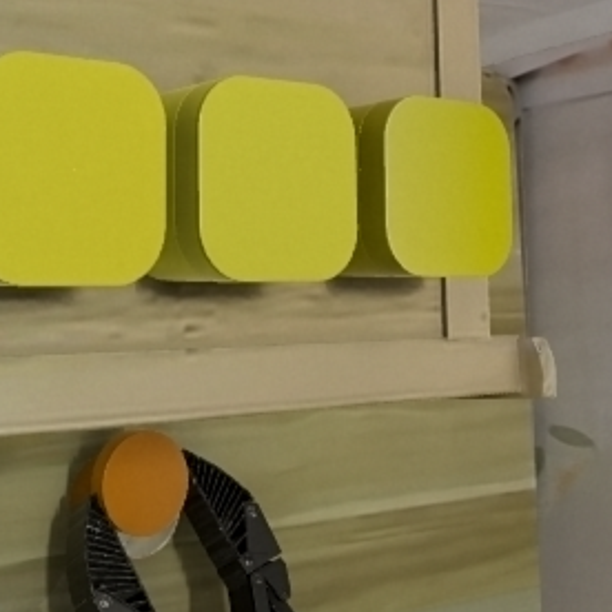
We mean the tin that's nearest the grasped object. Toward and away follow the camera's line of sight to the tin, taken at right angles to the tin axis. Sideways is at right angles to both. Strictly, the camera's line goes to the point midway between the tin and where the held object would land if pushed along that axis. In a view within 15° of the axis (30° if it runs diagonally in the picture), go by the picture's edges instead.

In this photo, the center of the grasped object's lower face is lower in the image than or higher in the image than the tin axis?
Higher
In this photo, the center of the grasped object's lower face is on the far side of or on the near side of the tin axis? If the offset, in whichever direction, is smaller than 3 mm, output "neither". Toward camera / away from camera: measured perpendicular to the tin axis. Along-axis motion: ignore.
Near side
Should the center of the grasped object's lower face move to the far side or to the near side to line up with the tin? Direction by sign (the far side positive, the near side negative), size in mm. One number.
+8.6
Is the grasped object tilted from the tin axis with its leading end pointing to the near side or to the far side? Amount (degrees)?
0 deg
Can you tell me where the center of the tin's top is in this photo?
(140, 507)
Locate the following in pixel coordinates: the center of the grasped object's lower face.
(134, 480)
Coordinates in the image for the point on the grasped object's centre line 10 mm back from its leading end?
(145, 483)
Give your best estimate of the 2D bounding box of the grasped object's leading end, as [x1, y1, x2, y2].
[91, 428, 176, 534]
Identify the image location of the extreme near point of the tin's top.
(100, 497)
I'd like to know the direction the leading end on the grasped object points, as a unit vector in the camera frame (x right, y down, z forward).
[-0.56, 0.12, 0.82]
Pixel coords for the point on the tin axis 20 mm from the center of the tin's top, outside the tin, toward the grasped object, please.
(162, 513)
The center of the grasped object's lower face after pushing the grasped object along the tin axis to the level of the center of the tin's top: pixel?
(133, 480)
